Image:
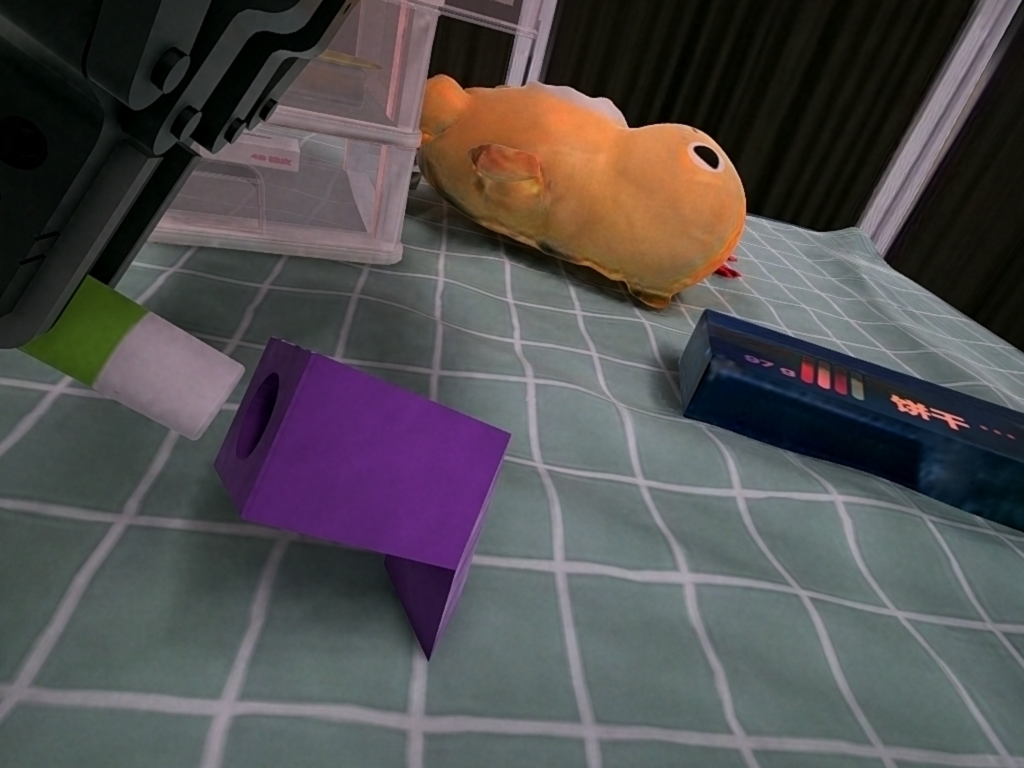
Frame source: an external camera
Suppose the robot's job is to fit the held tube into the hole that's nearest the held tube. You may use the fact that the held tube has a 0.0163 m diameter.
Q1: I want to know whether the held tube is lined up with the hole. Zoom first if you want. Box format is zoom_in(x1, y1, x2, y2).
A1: zoom_in(0, 200, 420, 620)
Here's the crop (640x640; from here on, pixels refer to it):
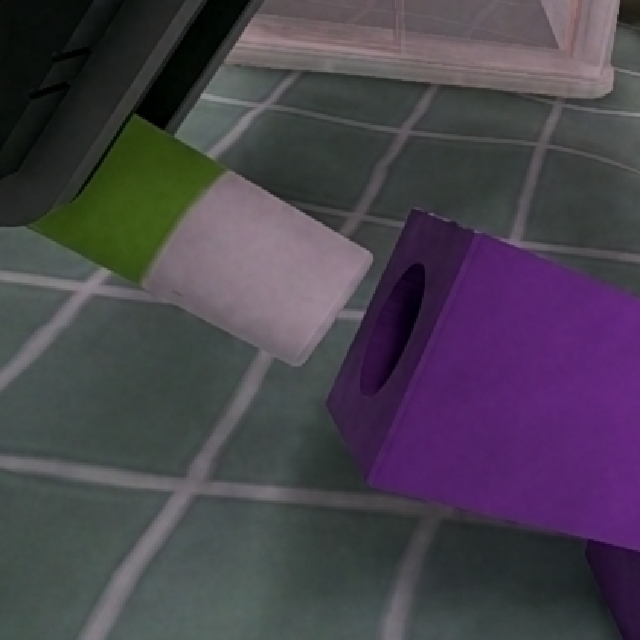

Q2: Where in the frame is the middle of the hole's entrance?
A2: (391, 329)

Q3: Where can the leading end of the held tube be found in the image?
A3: (338, 311)

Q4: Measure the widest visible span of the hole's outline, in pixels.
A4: 147

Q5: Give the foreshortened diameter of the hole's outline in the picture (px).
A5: 37

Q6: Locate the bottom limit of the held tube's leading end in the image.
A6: (299, 369)

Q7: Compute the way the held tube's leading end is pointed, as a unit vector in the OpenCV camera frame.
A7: [0.76, 0.53, 0.37]

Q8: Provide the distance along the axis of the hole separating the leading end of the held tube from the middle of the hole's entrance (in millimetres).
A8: 6.7

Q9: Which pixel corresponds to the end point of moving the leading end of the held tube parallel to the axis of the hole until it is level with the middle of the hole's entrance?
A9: (391, 329)

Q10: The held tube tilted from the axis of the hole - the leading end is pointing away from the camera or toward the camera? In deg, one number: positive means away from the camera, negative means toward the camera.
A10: -10

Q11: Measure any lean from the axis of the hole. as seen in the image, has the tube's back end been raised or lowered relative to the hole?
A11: it's been raised.

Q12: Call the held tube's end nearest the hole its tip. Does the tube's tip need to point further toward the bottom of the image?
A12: No
